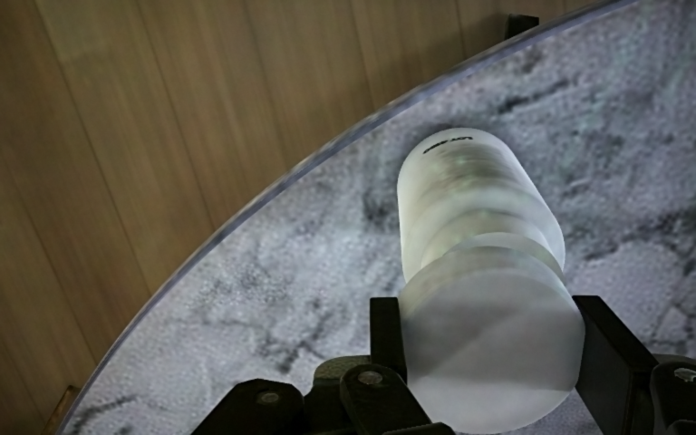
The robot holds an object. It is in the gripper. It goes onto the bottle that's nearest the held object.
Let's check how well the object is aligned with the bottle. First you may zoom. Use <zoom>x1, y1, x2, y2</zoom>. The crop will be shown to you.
<zoom>300, 75, 660, 435</zoom>
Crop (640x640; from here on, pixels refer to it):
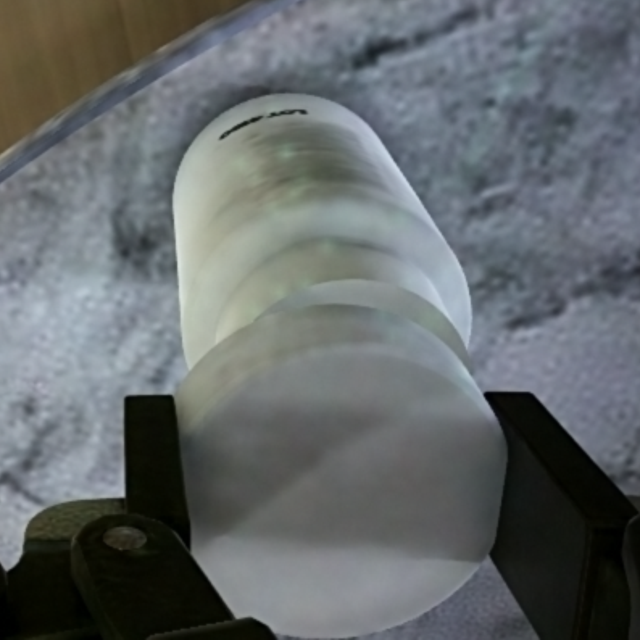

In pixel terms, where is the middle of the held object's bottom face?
(320, 451)

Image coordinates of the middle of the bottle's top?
(345, 392)

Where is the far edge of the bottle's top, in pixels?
(374, 493)

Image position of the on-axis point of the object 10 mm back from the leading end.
(335, 489)

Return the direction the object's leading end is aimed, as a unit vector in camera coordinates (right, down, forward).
[0.00, -0.36, 0.93]

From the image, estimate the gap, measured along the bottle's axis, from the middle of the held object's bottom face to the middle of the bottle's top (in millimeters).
23 mm

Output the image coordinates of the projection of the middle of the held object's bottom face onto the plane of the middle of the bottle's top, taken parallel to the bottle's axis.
(300, 373)

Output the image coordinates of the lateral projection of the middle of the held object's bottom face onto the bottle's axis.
(371, 472)

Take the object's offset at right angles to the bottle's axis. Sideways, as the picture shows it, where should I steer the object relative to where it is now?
Further right

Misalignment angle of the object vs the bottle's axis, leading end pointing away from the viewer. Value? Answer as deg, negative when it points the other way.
1

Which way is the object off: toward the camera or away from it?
Toward the camera, 6 mm.

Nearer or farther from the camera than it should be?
nearer
